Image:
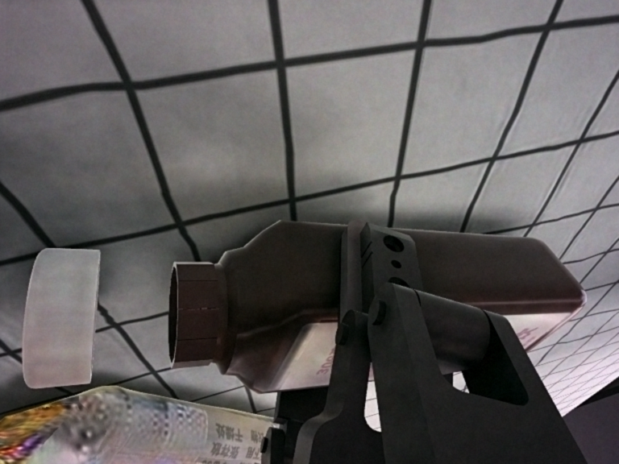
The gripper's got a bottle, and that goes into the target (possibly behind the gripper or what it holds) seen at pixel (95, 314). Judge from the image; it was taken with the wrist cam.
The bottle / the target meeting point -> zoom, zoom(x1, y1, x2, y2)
zoom(70, 84, 450, 464)
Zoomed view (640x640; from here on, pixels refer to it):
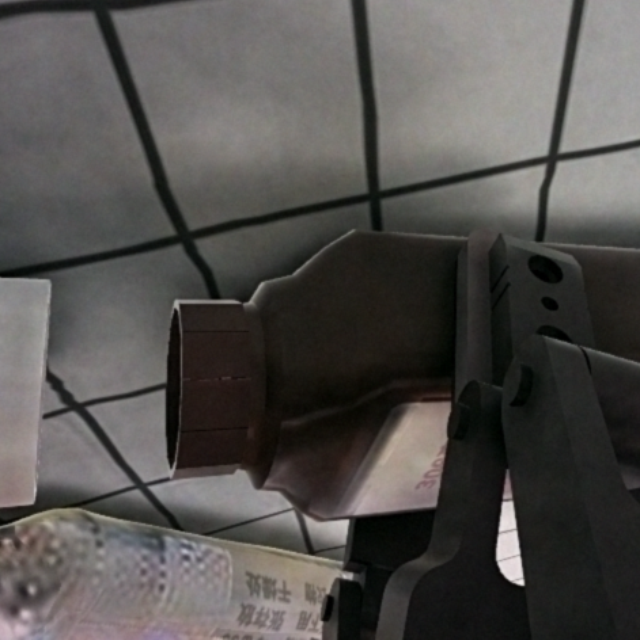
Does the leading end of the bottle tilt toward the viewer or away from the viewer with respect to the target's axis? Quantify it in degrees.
away, 3 deg
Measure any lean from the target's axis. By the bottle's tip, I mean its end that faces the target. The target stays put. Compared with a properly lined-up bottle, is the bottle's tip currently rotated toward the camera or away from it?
The tip is rotated 3° away from the camera.
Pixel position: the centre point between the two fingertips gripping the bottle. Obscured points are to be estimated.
(454, 361)
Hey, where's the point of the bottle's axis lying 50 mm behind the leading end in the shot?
(423, 379)
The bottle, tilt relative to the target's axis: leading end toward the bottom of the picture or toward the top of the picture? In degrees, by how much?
0 deg
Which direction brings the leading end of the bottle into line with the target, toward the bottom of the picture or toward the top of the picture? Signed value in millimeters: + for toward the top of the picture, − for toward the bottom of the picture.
0
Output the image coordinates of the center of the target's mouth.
(42, 388)
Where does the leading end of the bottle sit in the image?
(171, 386)
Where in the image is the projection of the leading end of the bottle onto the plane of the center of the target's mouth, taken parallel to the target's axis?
(42, 390)
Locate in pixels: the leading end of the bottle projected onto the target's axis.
(169, 384)
